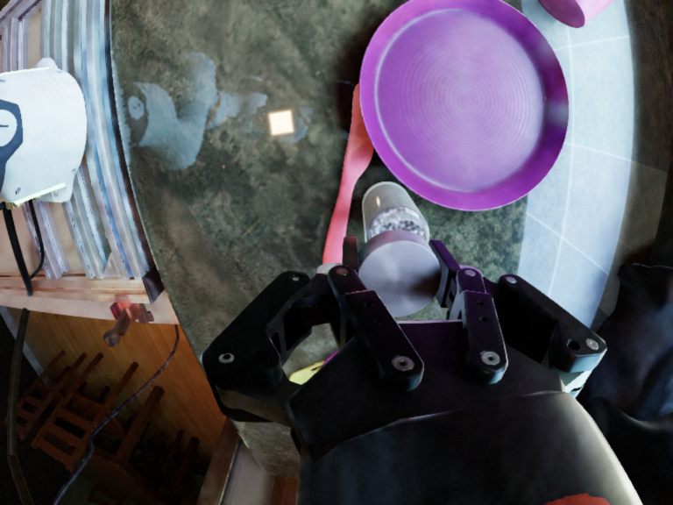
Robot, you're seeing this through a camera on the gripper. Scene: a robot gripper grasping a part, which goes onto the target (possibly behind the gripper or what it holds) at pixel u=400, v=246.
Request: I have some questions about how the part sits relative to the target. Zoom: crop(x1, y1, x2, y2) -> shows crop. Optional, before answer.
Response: crop(310, 190, 460, 340)
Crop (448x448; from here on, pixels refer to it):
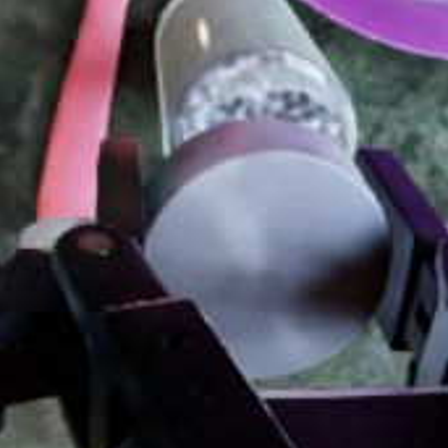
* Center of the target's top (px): (269, 167)
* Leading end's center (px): (253, 231)
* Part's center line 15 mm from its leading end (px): (267, 274)
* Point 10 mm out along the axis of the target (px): (276, 189)
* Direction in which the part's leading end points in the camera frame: [0.02, -0.41, 0.91]
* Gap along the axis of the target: 26.2 mm
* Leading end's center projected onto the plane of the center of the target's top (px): (237, 170)
